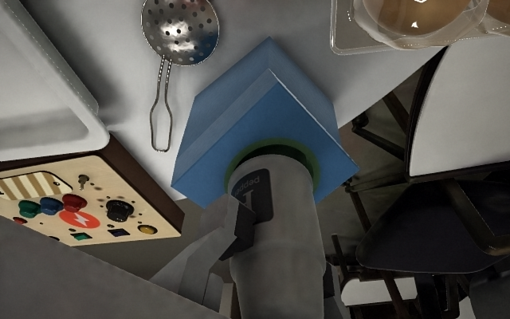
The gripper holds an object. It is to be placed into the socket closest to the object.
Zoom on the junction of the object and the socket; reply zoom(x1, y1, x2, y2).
zoom(160, 79, 400, 319)
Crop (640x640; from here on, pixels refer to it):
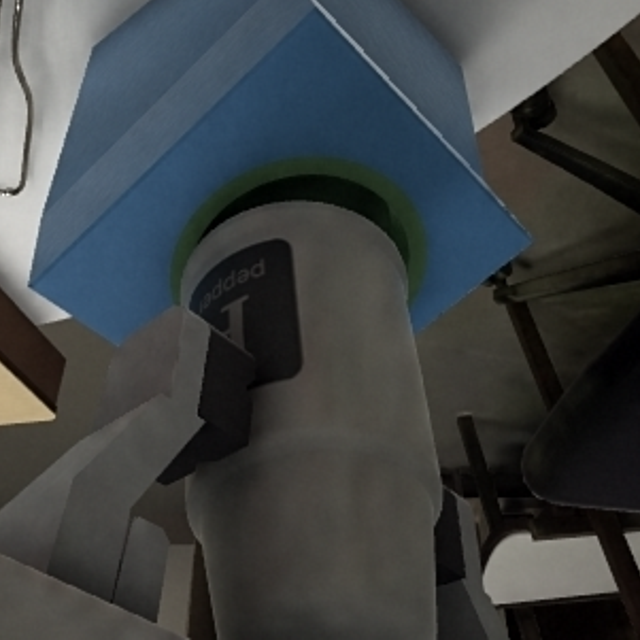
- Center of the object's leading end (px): (293, 291)
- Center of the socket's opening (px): (301, 274)
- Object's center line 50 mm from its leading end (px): (314, 510)
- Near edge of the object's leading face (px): (263, 203)
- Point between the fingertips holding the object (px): (306, 417)
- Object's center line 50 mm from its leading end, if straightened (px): (354, 486)
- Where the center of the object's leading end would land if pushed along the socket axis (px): (289, 277)
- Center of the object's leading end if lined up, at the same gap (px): (305, 288)
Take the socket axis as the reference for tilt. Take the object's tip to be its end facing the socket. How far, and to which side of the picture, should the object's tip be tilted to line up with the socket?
7.8° to the left
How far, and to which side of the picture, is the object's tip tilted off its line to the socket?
7.8° to the right
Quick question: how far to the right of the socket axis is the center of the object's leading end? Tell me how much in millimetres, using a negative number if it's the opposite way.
-2.6
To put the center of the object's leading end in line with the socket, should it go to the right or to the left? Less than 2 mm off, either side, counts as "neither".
Right
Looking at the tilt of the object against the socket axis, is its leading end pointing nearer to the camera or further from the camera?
Nearer
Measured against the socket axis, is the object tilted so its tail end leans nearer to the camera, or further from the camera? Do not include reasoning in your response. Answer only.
Further
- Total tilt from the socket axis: 8.7 deg
